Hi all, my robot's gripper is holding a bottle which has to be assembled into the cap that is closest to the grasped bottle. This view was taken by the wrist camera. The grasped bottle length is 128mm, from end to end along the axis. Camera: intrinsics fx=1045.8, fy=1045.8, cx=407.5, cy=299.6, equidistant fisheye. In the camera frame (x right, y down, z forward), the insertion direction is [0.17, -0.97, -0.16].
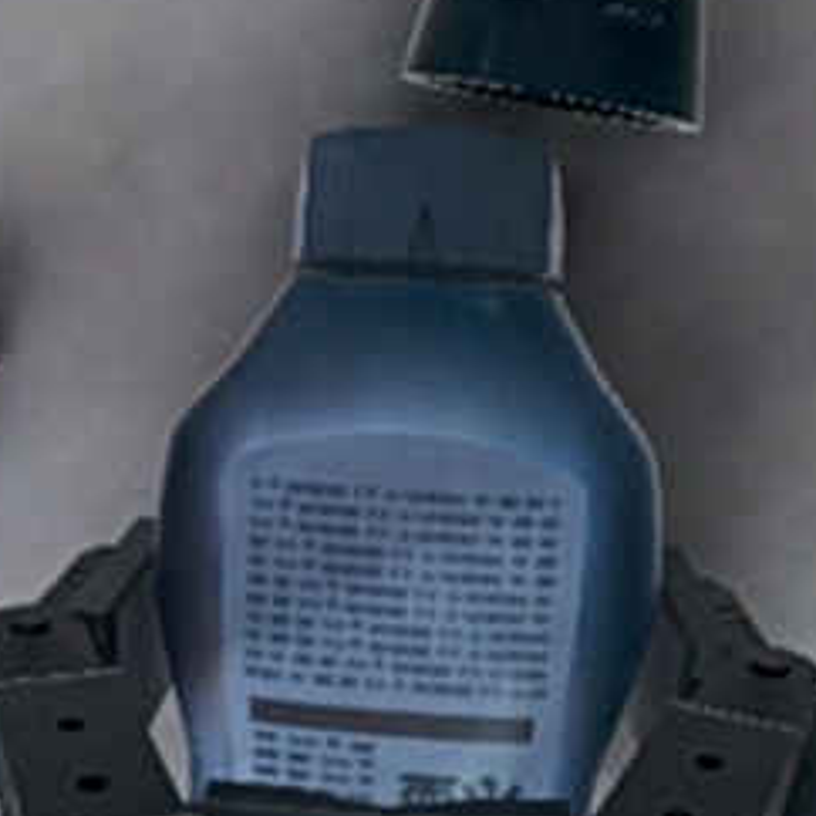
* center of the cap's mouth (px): (549, 102)
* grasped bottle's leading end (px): (433, 152)
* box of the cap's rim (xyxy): [419, 78, 678, 127]
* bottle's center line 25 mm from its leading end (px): (421, 340)
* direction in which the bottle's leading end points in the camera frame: [0.06, -1.00, 0.05]
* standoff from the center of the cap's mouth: 9 mm
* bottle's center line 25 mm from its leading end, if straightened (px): (401, 334)
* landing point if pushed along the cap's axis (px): (444, 84)
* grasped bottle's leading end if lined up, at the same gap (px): (537, 171)
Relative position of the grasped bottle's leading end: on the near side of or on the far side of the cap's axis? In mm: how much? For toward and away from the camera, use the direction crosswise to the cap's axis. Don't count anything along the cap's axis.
Hard to tell from this view: somewhere between 4 mm to the near side and 24 mm to the far side. I'd look again from closer, or from another side.
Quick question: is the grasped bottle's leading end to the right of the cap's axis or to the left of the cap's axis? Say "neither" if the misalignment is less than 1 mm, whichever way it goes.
left
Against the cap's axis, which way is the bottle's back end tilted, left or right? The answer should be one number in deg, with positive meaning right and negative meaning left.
7
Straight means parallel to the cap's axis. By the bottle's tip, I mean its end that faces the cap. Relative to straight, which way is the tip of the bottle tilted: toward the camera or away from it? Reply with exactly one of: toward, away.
away
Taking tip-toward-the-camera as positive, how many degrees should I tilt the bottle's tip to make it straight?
12 degrees
